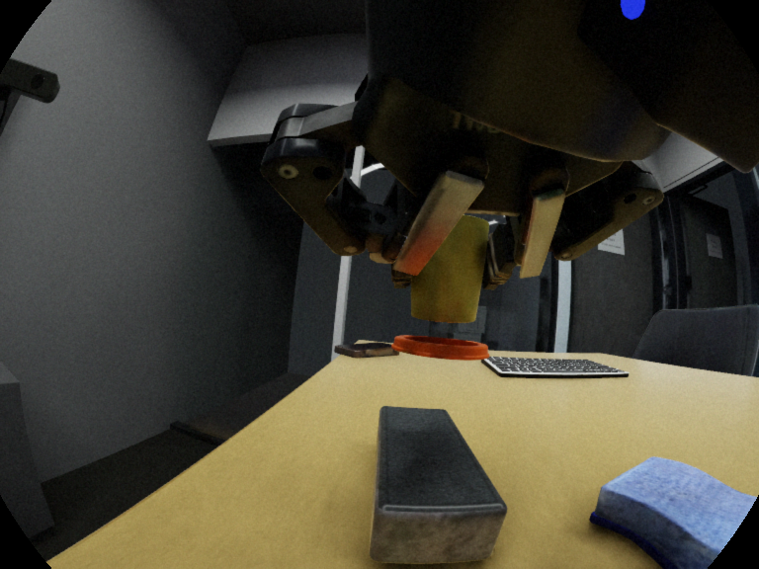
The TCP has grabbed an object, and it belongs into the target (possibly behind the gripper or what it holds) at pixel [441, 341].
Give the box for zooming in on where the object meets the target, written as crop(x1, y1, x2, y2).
crop(320, 210, 510, 400)
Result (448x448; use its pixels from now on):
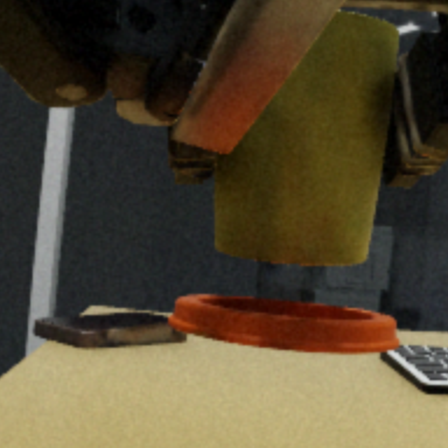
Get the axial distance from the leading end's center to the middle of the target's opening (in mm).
11.9 mm
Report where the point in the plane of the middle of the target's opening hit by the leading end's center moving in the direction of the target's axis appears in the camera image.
(285, 305)
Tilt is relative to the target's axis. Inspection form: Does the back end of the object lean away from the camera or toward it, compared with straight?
The back end leans 6° toward the camera.
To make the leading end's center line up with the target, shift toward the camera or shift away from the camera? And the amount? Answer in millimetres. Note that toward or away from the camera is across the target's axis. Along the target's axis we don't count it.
Can't tell exactly from this view: somewhere between 30.0 mm toward and 4.0 mm toward. I'd look again from closer, or from another side.
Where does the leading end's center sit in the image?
(290, 254)
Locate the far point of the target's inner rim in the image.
(287, 302)
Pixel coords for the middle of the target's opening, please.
(287, 308)
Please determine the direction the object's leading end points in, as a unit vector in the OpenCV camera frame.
[-0.07, 1.00, 0.02]
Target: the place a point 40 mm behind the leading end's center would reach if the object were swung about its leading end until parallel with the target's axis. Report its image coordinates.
(302, 88)
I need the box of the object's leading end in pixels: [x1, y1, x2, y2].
[214, 244, 366, 266]
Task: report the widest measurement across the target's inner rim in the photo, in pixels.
175 px
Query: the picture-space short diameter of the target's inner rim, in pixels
14 px
